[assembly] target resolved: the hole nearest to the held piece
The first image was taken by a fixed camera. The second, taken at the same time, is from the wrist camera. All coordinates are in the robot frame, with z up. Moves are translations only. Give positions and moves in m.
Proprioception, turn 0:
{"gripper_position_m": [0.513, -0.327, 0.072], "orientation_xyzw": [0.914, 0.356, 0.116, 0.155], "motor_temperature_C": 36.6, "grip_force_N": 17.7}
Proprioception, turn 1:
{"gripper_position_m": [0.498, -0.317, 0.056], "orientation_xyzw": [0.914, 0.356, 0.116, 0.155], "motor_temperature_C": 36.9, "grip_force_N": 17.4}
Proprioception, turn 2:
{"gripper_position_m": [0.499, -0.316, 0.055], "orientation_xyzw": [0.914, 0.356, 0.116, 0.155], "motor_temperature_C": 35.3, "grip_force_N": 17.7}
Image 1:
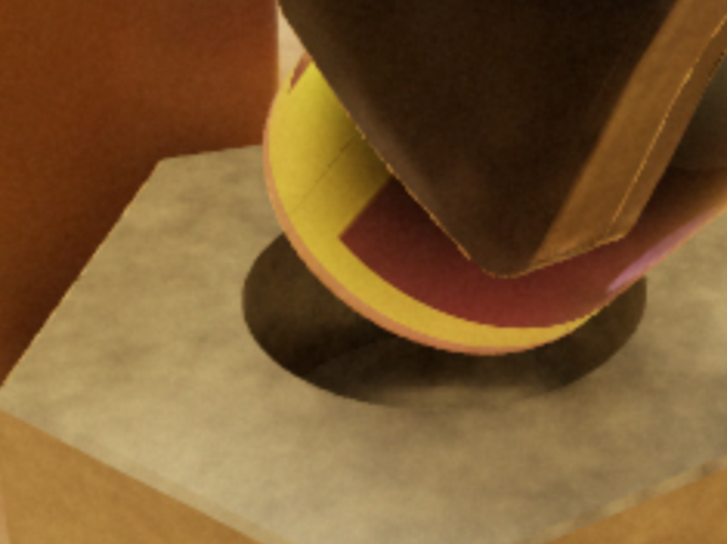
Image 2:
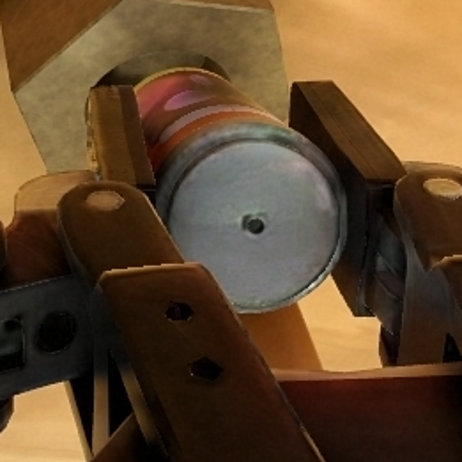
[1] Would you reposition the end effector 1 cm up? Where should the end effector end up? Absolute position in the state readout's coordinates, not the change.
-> [0.499, -0.316, 0.065]
